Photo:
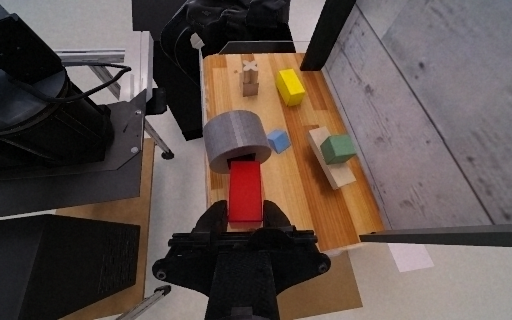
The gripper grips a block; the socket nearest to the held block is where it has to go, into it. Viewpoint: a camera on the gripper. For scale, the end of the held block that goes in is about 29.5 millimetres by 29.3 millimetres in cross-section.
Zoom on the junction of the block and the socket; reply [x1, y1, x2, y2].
[210, 130, 340, 260]
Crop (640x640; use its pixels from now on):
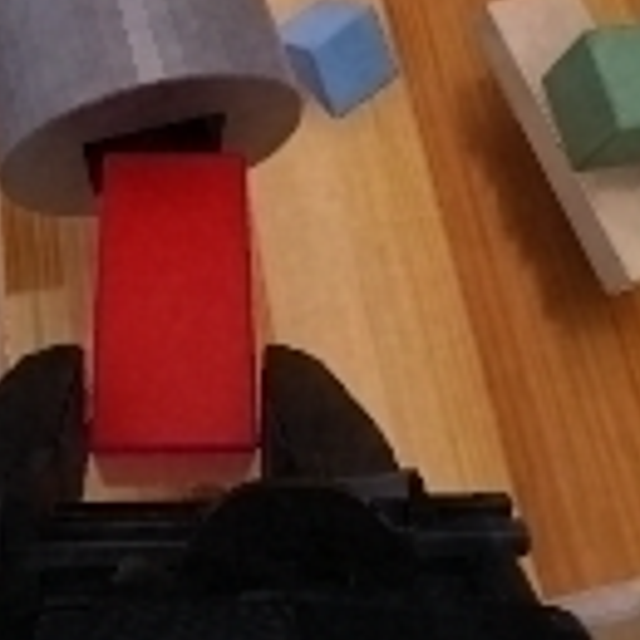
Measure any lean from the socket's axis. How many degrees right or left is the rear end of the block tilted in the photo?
14° left.
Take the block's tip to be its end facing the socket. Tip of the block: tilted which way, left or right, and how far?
14° to the right
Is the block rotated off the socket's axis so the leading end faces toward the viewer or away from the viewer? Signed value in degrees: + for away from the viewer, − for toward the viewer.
10
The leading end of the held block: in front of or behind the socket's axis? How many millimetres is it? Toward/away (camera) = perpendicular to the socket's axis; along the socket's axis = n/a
Unclear from this view: probably between 2.0 mm in front and 11.0 mm behind. A closer look or another angle would help.
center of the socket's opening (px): x=155, y=155
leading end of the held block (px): x=175, y=186
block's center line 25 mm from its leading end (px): x=174, y=292
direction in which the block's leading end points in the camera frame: [-0.03, -0.85, 0.53]
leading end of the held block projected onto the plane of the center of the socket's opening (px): x=167, y=158
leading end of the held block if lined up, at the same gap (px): x=163, y=183
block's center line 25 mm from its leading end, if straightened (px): x=205, y=294
